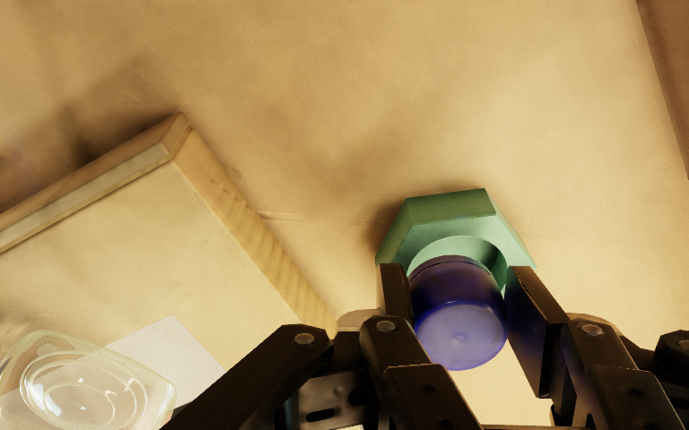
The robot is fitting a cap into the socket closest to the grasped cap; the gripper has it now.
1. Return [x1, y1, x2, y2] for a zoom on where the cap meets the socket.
[350, 150, 600, 400]
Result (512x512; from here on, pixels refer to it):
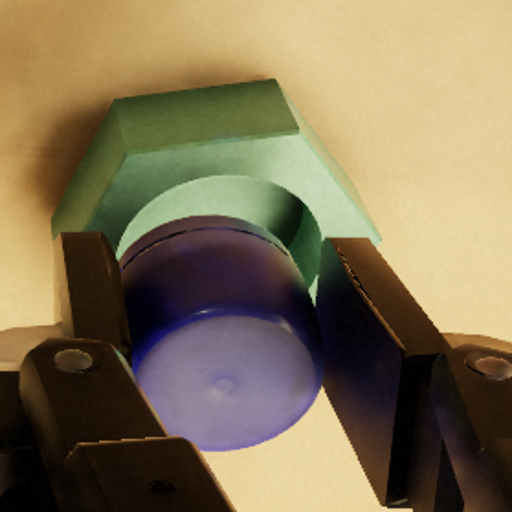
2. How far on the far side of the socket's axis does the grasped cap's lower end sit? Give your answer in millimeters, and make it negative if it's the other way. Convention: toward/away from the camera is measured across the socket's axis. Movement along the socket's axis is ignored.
-6.1
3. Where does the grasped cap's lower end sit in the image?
(201, 288)
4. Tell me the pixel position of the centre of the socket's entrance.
(218, 261)
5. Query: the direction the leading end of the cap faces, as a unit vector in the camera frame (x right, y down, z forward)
[0.01, -0.51, 0.86]
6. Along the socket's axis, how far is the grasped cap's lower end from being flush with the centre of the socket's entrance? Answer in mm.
13.1 mm
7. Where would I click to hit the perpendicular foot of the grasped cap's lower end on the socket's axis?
(233, 311)
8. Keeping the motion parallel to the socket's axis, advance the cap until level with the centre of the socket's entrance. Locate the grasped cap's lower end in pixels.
(187, 239)
